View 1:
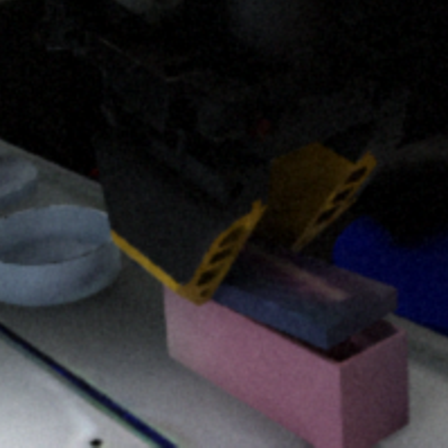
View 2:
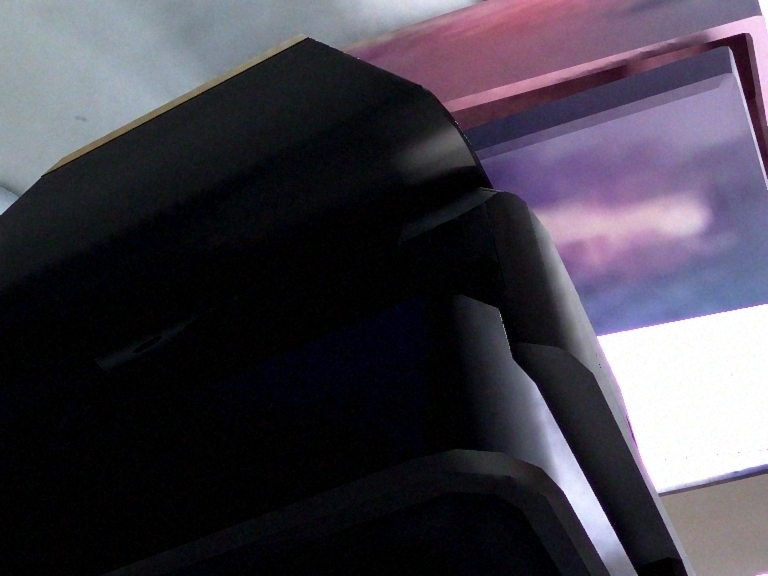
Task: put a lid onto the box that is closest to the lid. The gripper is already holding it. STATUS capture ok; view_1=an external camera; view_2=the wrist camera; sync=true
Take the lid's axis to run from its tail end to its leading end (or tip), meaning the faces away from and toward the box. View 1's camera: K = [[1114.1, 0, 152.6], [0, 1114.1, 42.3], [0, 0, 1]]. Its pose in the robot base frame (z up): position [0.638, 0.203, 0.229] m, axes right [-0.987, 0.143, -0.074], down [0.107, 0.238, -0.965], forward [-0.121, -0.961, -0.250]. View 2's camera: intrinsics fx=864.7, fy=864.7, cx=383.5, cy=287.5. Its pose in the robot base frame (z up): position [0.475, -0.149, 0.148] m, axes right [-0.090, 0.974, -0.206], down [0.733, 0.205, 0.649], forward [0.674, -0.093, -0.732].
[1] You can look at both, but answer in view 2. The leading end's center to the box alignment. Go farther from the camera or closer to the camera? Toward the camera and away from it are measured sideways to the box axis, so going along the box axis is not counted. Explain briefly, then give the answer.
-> View 2: leading end at (435, 249), box at (459, 198)
View 1: leading end at (256, 285), box at (276, 300)
Let g be the gap along the axis, d the offset away from view 2's camera, and s the offset to the right in view 2
s ≈ -1.7 mm
In view 2 it looks 8.8 mm out along the axis: 0.59 g + 0.81 d + 0.01 s = 8.8
In view 1 it looks 5.4 mm out along the axis: 0.88 g - 0.08 d - 0.46 s = 5.4
Solving: g = 5.8 mm, d = 6.6 mm
So: closer

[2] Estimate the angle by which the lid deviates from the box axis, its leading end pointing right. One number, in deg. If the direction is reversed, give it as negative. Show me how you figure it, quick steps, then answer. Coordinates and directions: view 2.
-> Leading end at (435, 249)
10 mm back along its center line: (423, 291)
If it were straight, that would be at (424, 291)
The difference has a component of 0.8 px left
At about 6.7 px/mm, that's 0.8 / 6.7 = 0.1 mm
Its tail end leans asin(0.1 / 10) = 1° that way, so its leading end points right
So: 1

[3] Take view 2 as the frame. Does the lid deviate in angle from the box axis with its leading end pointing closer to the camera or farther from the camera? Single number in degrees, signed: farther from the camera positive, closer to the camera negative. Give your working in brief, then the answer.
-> Leading end at (435, 249)
10 mm back along its center line: (423, 291)
If it were straight, that would be at (424, 291)
The difference has a component of 0.4 px farther from the camera
At about 4.94 px/mm, that's 0.4 / 4.94 = 0.1 mm
Its tail end leans asin(0.1 / 10) = 1° that way, so its leading end points closer to the camera
So: -1

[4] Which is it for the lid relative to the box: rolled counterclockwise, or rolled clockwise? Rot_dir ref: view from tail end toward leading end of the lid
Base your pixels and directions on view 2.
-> counterclockwise
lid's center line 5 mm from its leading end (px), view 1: (255, 272)
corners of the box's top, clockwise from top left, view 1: (159, 273), (226, 246), (410, 331), (339, 368)
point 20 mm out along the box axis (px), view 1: (273, 249)
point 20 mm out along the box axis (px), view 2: (439, 279)
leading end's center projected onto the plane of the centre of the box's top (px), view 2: (440, 227)
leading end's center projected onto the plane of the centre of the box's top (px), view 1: (257, 300)

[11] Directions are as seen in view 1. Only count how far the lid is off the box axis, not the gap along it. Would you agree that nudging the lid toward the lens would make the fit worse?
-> No
